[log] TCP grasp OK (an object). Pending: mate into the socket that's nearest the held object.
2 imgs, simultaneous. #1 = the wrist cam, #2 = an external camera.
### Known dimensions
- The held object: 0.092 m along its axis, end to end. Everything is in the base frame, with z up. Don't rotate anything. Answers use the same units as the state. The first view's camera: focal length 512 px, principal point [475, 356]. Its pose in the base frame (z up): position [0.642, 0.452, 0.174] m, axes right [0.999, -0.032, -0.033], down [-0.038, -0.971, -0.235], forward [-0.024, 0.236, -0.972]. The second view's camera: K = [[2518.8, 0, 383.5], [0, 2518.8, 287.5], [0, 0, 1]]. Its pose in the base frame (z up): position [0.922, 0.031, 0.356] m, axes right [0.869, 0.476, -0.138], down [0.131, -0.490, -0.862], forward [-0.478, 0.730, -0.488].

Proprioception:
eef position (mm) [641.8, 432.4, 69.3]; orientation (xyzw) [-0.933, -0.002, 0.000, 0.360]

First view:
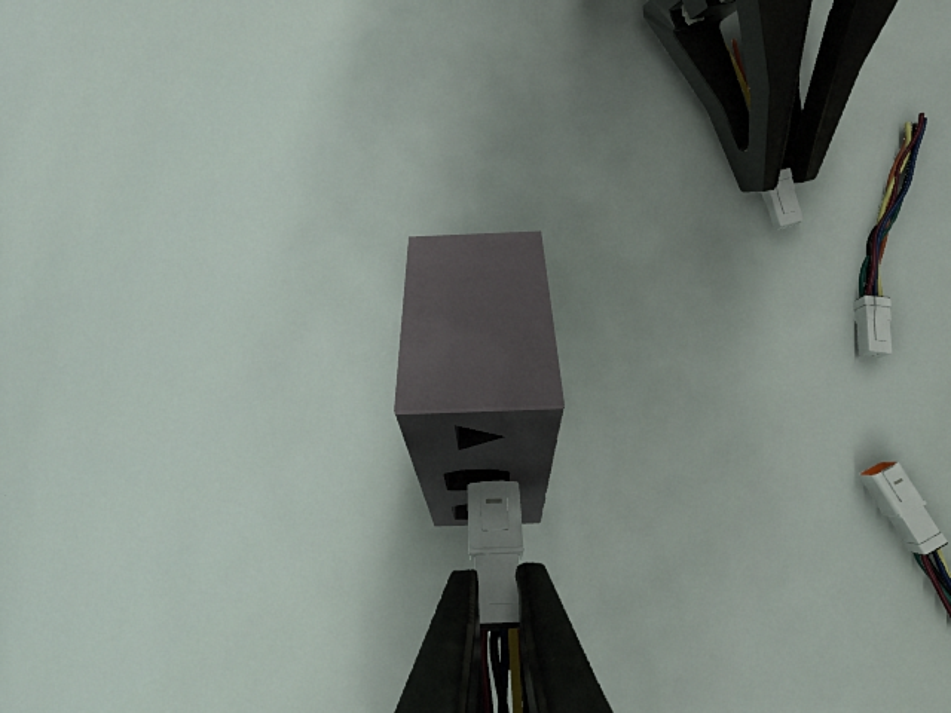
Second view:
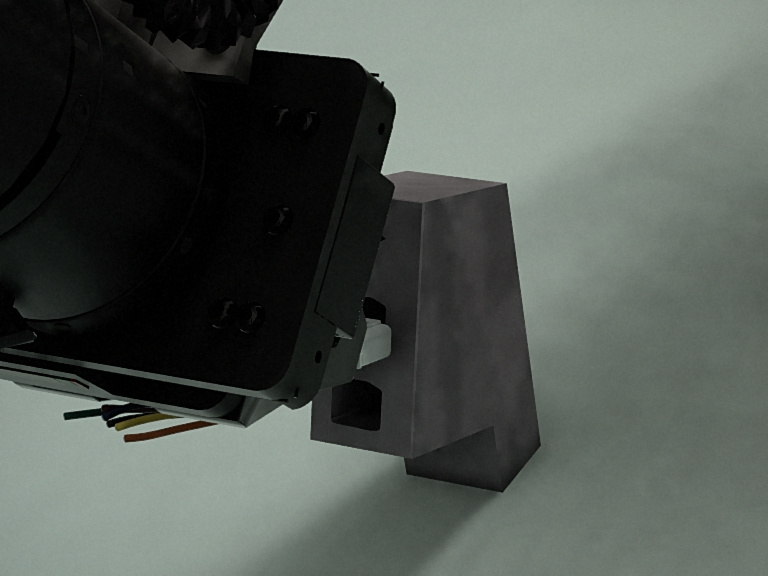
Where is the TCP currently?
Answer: [641.8, 432.4, 69.3]
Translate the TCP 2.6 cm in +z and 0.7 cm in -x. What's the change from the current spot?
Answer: [-7.0, 0.0, 26.0]
